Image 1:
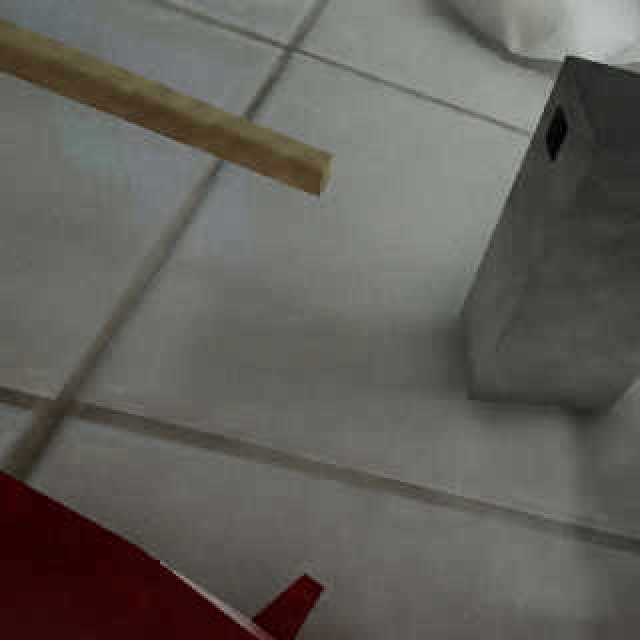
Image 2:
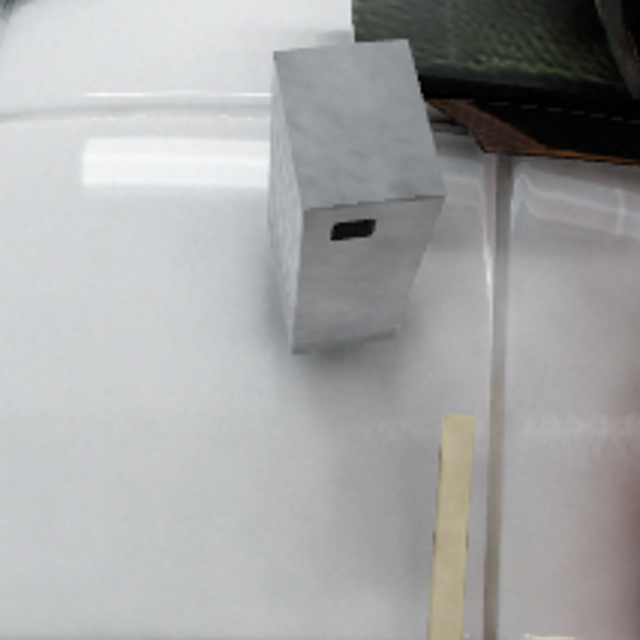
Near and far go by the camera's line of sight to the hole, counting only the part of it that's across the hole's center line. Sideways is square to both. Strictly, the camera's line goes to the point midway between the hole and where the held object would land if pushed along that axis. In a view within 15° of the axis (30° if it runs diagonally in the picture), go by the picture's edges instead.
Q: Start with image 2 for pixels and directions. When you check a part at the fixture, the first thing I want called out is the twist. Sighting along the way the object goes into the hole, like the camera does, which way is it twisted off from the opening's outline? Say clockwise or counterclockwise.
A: counterclockwise

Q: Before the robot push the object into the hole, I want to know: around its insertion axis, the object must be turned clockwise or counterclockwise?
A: Clockwise

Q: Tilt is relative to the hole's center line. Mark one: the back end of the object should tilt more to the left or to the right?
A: right

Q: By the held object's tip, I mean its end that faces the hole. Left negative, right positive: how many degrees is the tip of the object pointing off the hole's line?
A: 15°

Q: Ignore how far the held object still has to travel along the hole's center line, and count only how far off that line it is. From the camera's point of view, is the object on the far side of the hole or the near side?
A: The far side

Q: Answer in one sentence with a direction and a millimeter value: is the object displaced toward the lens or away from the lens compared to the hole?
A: It is displaced 7.0 mm away from the lens.

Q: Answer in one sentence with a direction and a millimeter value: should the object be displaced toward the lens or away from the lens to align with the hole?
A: It should be displaced 7.0 mm toward the lens.

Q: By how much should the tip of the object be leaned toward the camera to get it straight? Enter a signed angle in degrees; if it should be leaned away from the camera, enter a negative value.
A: 7°

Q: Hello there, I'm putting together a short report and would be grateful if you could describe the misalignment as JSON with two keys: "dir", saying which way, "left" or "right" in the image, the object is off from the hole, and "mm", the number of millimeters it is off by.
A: {"dir": "right", "mm": 8.6}

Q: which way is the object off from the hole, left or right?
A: right

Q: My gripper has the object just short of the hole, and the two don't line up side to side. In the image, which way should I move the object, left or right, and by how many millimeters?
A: Left, 8.6 mm
